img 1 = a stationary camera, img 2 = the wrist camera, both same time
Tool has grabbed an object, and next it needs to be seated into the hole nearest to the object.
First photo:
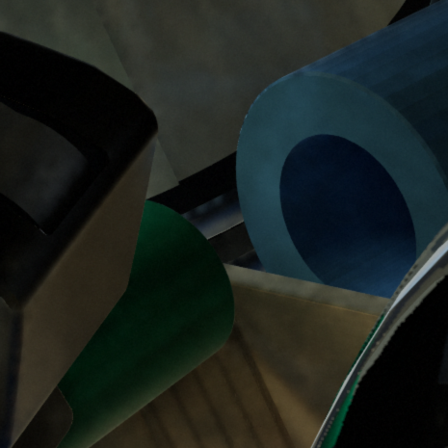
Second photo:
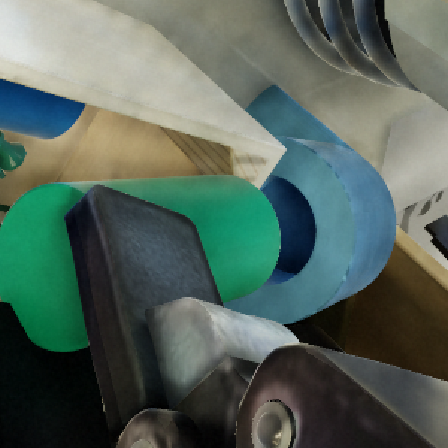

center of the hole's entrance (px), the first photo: [346, 220]
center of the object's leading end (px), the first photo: [166, 277]
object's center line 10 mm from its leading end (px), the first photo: [125, 307]
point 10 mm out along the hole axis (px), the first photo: [305, 243]
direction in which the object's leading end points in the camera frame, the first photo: [0.56, -0.46, 0.70]
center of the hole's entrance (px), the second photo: [262, 229]
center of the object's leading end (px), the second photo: [226, 235]
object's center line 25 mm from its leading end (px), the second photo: [162, 247]
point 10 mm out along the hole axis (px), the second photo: [248, 231]
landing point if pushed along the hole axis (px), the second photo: [282, 226]
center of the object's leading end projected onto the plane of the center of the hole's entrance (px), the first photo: [324, 193]
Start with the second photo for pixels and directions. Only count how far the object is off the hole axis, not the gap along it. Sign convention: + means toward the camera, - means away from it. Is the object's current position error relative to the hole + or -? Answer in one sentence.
The error is +.
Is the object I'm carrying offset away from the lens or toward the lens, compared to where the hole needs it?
It's offset toward the lens.
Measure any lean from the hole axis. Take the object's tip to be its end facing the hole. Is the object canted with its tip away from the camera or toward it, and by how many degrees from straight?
Tip toward the camera, 6°
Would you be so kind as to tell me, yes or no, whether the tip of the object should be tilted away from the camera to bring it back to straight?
Yes
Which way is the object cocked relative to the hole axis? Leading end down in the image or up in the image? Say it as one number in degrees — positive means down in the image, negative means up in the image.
-1
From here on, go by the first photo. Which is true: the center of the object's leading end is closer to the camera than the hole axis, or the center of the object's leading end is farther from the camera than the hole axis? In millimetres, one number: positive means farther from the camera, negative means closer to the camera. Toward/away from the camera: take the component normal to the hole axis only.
1.6
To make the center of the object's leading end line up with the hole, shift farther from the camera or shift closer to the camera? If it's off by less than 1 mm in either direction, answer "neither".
closer
